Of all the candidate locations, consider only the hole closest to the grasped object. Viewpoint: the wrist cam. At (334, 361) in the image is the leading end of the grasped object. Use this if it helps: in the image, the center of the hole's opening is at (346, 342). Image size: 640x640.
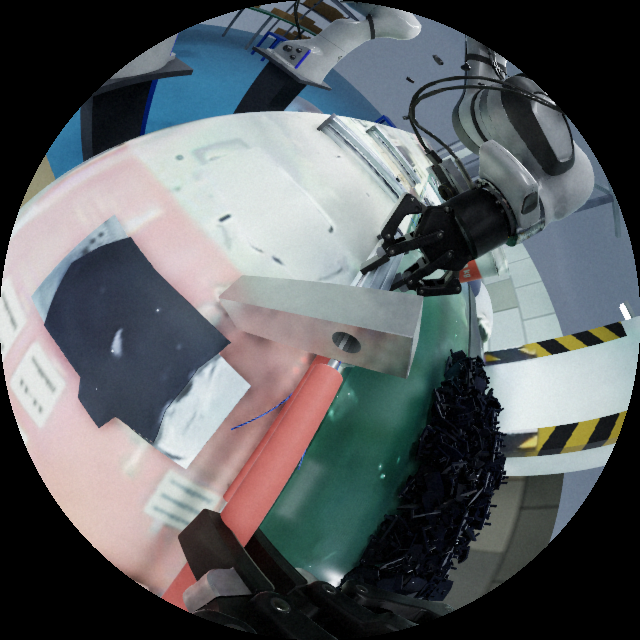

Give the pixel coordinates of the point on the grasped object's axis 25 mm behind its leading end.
(309, 407)

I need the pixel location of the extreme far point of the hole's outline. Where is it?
(342, 350)

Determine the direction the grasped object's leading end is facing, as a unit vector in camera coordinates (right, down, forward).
[0.45, -0.68, 0.58]

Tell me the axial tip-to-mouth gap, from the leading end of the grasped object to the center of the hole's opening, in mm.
10

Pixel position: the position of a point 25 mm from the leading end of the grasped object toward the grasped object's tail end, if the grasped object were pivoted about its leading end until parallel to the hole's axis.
(308, 406)

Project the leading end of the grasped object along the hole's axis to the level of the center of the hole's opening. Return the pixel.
(343, 345)

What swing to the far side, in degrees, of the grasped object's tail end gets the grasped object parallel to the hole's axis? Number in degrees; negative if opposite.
0.4

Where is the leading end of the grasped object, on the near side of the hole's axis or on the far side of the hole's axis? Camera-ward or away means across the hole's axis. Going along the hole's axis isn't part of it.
far side
